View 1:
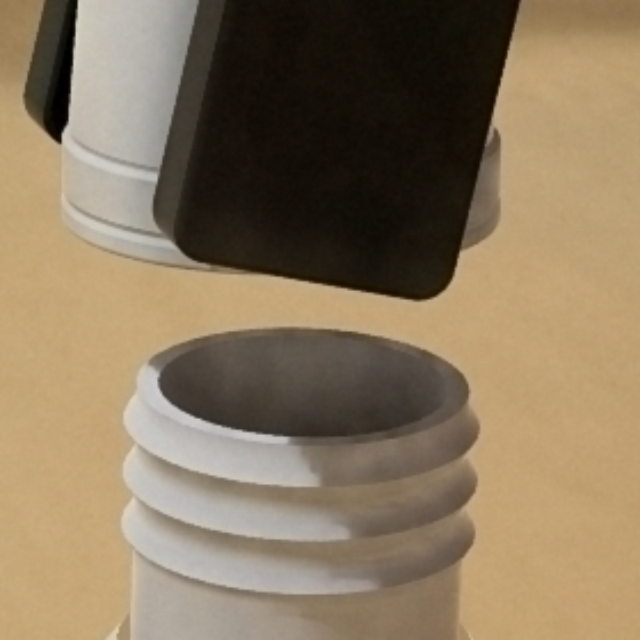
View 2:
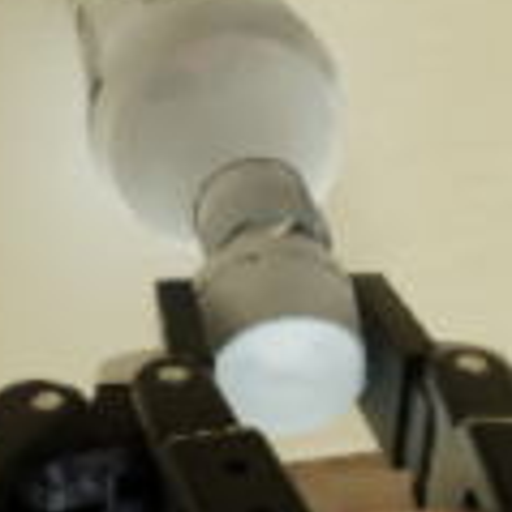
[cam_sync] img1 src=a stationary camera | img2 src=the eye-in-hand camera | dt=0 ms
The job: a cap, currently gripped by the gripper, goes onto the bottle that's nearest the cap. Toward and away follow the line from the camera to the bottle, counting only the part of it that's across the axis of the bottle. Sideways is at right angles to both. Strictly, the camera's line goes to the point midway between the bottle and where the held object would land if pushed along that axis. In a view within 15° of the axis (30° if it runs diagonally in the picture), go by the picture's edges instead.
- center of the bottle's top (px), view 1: (302, 384)
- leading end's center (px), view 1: (280, 219)
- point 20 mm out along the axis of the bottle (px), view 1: (310, 131)
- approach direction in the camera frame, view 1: [-0.02, 0.94, 0.35]
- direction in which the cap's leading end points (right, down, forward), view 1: [0.00, 0.96, 0.28]
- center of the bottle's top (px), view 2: (272, 262)
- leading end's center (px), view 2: (266, 301)
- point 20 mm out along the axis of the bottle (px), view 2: (297, 321)
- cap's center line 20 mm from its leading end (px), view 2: (284, 368)
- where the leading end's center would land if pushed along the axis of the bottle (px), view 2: (253, 267)
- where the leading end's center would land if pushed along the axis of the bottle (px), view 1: (275, 367)
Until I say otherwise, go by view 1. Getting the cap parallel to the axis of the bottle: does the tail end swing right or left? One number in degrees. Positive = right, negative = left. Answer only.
1
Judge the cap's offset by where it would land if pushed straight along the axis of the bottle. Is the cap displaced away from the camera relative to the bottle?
Yes
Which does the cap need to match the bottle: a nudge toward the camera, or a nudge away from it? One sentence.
It needs a nudge toward the camera.
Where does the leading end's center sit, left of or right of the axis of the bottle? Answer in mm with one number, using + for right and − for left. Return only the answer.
-2.0
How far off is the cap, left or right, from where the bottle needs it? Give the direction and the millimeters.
2.0 mm left
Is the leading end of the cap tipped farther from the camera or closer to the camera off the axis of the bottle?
closer
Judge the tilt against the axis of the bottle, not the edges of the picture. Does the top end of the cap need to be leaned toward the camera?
Yes
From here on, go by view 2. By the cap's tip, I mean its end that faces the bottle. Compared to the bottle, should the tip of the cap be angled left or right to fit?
Left.
